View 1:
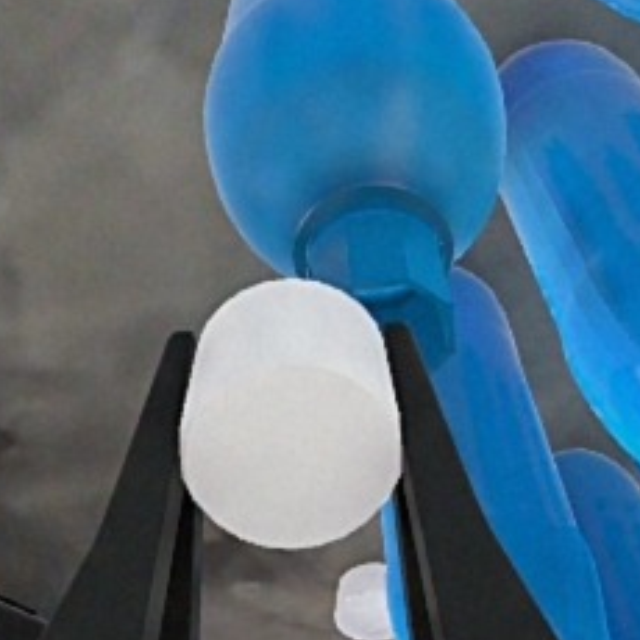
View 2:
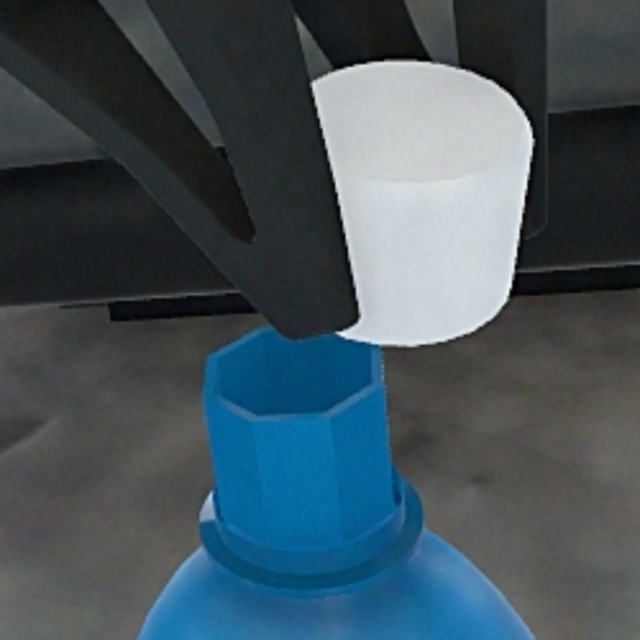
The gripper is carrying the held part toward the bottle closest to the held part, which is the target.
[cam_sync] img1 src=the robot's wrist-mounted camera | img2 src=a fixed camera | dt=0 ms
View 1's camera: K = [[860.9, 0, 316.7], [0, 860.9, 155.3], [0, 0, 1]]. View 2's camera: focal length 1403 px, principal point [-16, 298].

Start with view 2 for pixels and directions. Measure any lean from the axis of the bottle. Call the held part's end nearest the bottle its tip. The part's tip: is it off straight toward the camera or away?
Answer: Away, by 9.6°.
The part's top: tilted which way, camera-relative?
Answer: Toward the camera.
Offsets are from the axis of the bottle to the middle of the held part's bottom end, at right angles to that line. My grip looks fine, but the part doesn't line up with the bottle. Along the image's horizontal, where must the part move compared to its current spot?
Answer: To the left of it.
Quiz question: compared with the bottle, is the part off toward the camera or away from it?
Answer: Away from it
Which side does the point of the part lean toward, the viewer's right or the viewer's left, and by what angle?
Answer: The viewer's left, 6.5°
